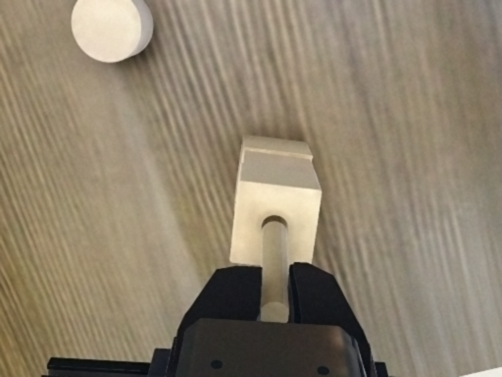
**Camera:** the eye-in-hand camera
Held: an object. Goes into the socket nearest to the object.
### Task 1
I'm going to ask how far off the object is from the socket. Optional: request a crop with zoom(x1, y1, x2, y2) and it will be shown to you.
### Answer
zoom(220, 190, 320, 290)
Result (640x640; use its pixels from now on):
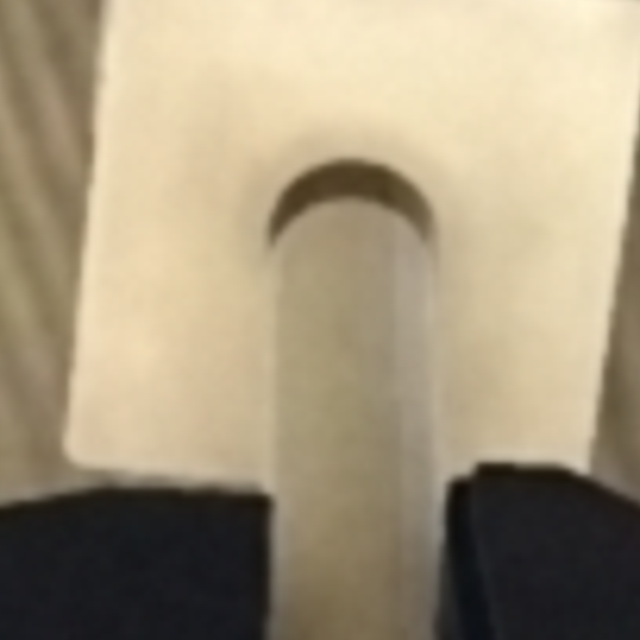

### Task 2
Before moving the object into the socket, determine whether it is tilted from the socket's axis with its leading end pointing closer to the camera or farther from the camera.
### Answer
Closer

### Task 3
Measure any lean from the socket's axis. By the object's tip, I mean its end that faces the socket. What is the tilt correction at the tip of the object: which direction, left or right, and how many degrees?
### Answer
Left, 3°

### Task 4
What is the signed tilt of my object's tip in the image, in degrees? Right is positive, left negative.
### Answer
3°

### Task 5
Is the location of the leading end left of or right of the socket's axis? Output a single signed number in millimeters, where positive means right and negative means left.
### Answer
0
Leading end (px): (349, 266)
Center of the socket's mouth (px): (352, 244)
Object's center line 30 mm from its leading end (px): (351, 584)
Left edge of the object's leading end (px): (269, 272)
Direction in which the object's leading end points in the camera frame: [0.03, -0.42, 0.91]
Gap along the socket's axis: 4 mm
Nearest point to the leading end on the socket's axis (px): (355, 272)
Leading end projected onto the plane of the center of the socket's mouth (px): (346, 239)
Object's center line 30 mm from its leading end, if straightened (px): (372, 501)
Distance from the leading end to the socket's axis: 0 mm
